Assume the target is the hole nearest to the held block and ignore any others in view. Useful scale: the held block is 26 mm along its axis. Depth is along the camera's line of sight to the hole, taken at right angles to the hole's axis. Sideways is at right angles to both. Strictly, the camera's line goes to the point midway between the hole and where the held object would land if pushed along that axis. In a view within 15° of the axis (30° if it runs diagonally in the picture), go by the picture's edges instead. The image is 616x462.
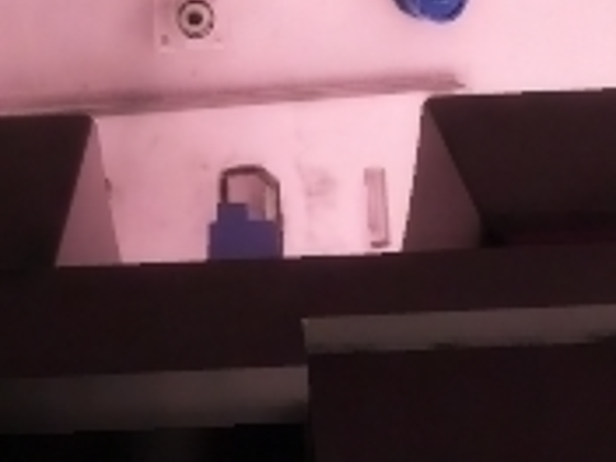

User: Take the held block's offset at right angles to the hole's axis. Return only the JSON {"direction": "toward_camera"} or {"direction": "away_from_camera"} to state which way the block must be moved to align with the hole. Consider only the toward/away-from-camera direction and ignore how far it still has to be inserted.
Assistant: {"direction": "away_from_camera"}
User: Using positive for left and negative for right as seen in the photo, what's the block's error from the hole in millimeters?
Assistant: +4.1 mm
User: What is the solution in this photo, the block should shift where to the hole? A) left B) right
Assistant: B
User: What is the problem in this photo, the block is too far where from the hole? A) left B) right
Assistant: A
